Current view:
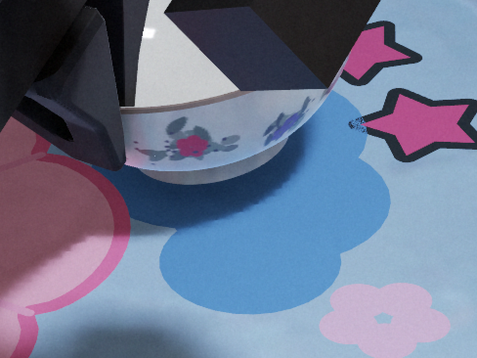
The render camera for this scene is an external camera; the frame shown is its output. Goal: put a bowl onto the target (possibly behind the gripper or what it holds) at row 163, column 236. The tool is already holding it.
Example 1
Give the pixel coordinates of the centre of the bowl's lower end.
(210, 139)
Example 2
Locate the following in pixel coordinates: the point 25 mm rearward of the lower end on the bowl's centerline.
(192, 52)
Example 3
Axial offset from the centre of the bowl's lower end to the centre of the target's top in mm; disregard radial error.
6 mm
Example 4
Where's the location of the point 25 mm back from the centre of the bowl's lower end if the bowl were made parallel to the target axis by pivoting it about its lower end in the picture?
(208, 51)
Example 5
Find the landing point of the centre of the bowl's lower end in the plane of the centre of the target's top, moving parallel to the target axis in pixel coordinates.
(211, 160)
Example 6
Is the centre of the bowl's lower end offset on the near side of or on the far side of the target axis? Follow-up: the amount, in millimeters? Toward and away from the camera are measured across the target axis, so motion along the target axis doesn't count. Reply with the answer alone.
far side, 2 mm
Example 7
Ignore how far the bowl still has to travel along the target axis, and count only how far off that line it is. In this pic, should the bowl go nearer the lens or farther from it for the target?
Nearer
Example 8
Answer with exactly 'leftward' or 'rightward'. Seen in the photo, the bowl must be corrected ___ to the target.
rightward
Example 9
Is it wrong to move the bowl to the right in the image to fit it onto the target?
No
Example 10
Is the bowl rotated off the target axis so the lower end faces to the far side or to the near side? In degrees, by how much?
near side, 1°
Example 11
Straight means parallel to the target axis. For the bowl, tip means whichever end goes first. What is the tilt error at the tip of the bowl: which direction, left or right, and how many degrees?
Right, 9°
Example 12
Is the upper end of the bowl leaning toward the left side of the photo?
Yes
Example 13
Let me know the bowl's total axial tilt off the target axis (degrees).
9°
